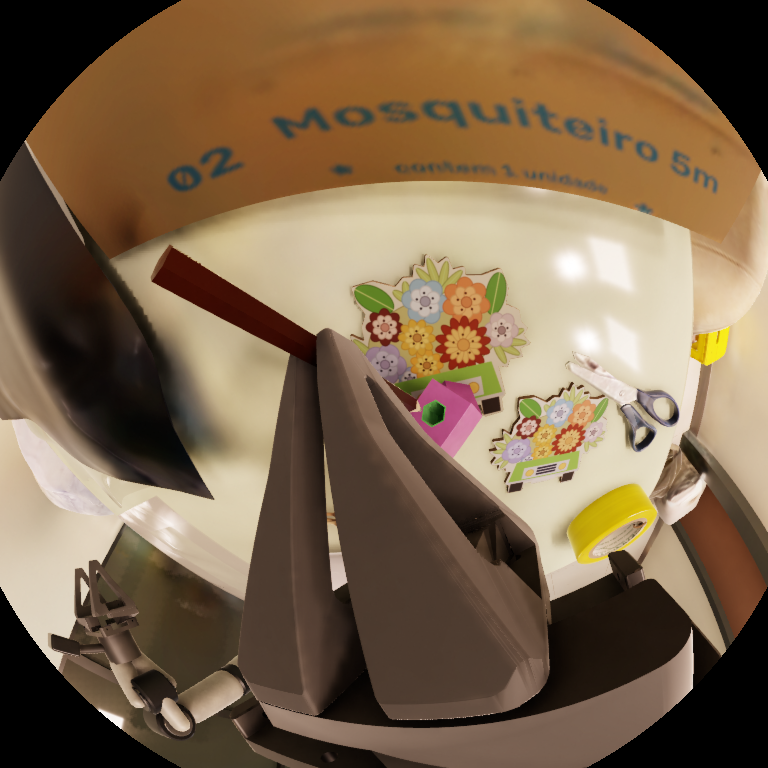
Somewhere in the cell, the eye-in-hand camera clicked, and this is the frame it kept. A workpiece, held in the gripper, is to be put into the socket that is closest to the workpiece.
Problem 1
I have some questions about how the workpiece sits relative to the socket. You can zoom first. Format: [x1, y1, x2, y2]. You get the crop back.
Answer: [370, 350, 470, 450]
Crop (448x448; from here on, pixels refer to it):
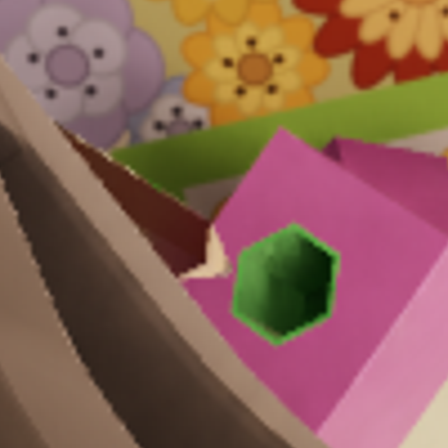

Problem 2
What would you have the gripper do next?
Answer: Shift the workpiece 4 mm right. Then slide it straight in.

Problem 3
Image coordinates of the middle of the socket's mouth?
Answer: (285, 284)

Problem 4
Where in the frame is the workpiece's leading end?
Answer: (229, 270)

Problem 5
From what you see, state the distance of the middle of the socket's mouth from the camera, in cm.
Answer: 14.3 cm

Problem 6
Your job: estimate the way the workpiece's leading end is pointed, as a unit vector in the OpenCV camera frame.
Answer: [0.46, 0.27, 0.85]

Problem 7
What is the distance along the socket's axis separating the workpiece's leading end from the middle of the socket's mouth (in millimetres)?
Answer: 5

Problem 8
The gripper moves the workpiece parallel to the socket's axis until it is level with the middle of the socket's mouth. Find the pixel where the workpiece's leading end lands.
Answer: (245, 280)
